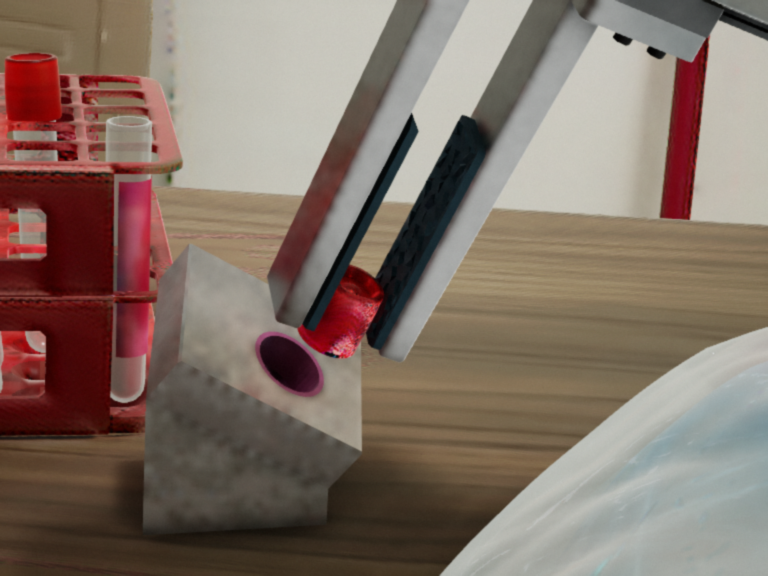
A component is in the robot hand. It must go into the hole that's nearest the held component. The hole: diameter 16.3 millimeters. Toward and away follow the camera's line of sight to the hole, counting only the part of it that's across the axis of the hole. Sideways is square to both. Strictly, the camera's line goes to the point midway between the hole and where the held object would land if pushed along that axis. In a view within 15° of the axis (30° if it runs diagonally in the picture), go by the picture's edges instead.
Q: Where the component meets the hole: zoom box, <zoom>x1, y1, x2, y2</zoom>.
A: <zoom>200, 260, 410, 470</zoom>
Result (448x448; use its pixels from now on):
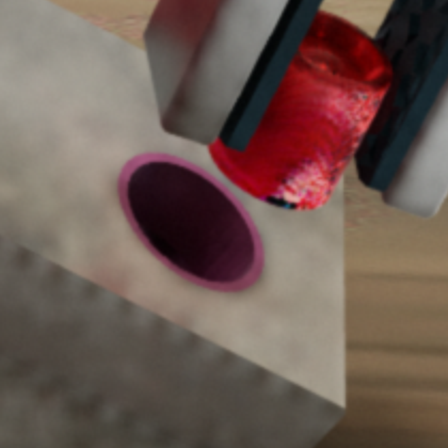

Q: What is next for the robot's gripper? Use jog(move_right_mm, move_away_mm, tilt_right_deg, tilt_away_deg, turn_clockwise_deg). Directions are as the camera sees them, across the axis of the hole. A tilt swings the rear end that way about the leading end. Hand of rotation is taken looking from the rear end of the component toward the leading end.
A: jog(-2.1, 3.5, 12, -3, 0)

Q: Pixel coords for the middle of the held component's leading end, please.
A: (267, 167)

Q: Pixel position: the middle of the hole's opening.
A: (191, 221)

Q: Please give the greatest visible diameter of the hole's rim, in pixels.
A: 153 px

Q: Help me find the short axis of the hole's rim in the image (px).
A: 86 px

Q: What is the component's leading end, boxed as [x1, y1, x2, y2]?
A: [205, 122, 330, 212]

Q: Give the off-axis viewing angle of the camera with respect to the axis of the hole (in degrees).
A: 56°

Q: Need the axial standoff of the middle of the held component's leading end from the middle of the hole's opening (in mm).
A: 14.0 mm

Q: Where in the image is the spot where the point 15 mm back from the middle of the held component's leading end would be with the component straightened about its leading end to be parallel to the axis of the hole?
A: (350, 77)

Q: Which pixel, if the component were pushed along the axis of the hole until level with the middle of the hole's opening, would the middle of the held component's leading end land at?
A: (193, 248)

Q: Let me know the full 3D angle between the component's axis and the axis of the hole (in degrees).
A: 12°

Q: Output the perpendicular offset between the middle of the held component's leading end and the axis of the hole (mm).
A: 4.1 mm
